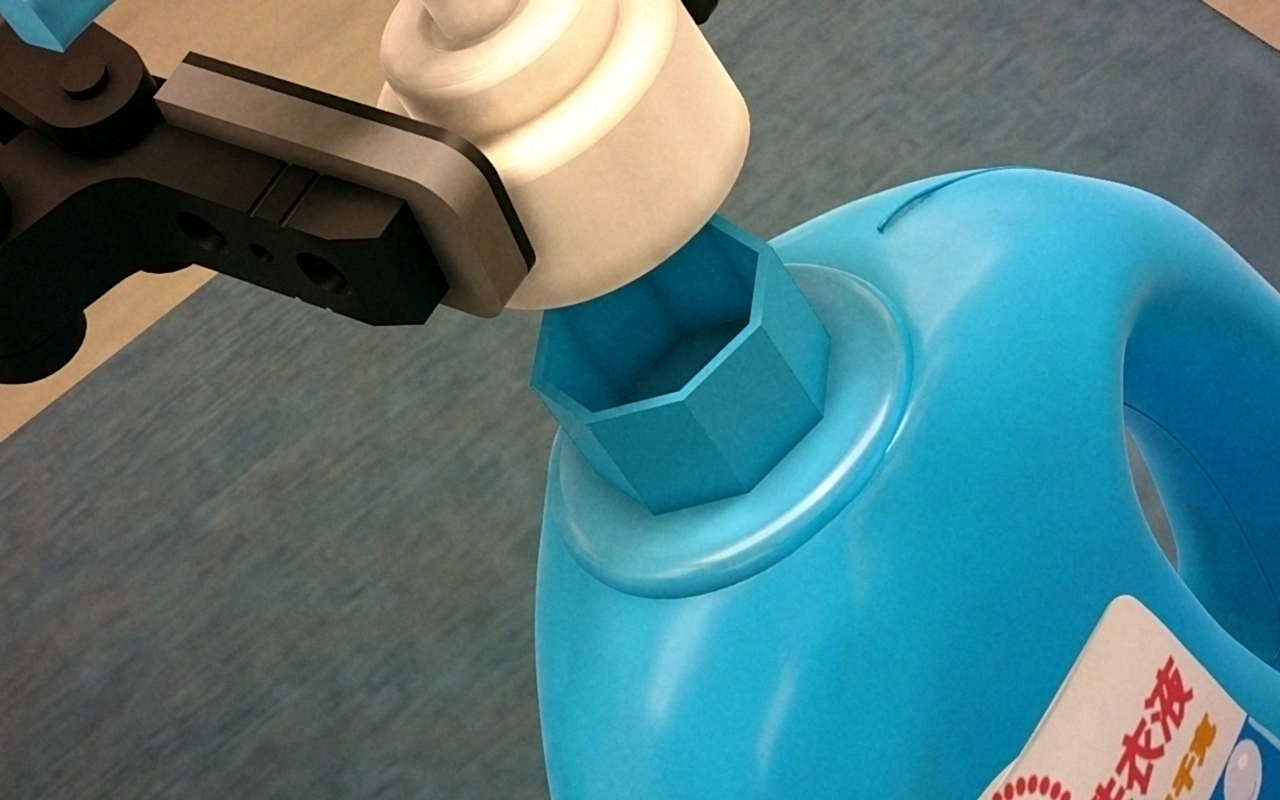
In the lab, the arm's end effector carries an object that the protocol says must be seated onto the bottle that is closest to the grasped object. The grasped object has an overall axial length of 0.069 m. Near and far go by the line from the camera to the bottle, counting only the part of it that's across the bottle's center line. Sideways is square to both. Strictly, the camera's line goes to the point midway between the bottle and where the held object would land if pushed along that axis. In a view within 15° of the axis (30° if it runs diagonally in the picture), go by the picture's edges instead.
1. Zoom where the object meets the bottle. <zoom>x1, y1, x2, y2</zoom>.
<zoom>390, 0, 1000, 610</zoom>
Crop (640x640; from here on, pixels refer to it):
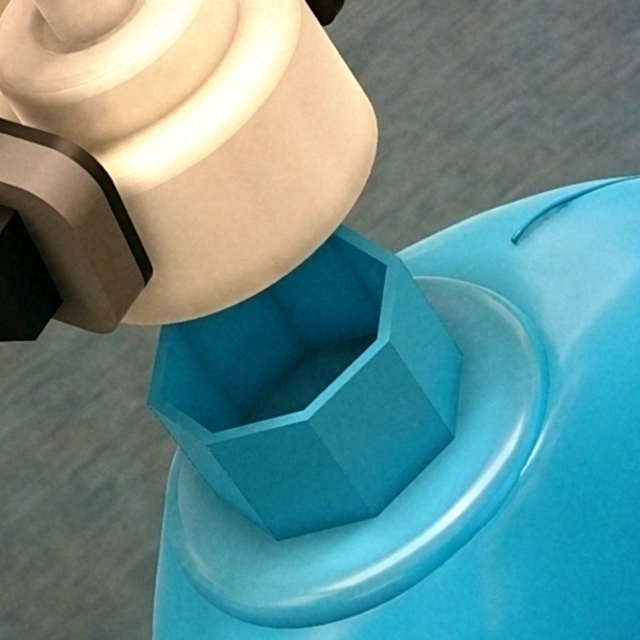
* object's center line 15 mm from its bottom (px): [149, 89]
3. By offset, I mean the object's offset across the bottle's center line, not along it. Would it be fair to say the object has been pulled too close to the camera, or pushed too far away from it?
pushed
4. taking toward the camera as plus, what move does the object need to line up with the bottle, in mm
+4.7 mm
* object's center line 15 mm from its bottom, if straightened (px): [149, 90]
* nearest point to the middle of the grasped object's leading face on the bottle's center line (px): [206, 235]
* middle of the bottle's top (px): [272, 330]
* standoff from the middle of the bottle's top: 1.48 cm
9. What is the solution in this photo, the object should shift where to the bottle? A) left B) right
A
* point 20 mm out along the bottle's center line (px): [181, 200]
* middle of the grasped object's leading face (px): [219, 192]
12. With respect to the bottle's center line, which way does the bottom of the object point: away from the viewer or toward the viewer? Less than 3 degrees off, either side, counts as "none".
none
